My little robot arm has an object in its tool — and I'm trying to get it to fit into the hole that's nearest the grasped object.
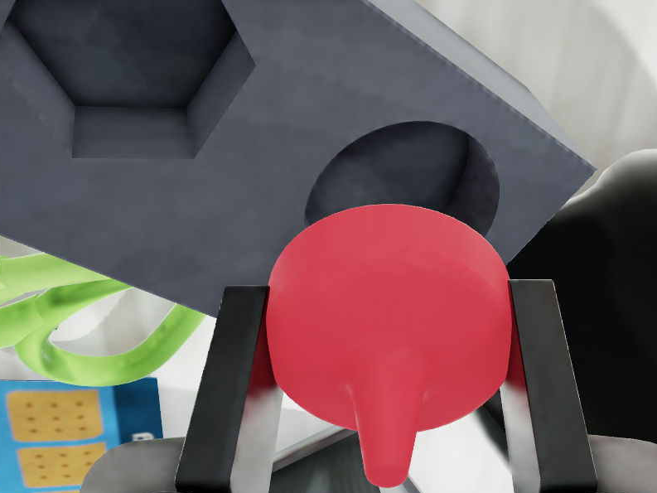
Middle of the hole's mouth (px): (403, 213)
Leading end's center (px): (389, 304)
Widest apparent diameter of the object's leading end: 244 px
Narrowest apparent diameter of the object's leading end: 182 px
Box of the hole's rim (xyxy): [304, 120, 499, 291]
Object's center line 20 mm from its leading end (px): (387, 396)
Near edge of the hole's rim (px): (370, 132)
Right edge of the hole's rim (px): (497, 171)
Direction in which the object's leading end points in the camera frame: [0.03, -0.68, 0.73]
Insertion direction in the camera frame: [-0.24, -0.65, 0.72]
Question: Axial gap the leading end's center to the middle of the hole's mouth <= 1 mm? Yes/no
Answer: No
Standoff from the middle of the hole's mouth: 42 mm
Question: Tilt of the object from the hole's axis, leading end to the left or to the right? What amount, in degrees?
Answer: Right, 14.6°
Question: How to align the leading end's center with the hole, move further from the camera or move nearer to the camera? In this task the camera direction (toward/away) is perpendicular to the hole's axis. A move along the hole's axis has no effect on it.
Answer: Further
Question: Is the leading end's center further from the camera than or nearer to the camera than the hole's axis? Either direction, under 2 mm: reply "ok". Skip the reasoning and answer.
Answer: Nearer
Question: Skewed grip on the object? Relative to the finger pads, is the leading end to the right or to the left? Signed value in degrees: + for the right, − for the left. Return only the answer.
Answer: +0.2
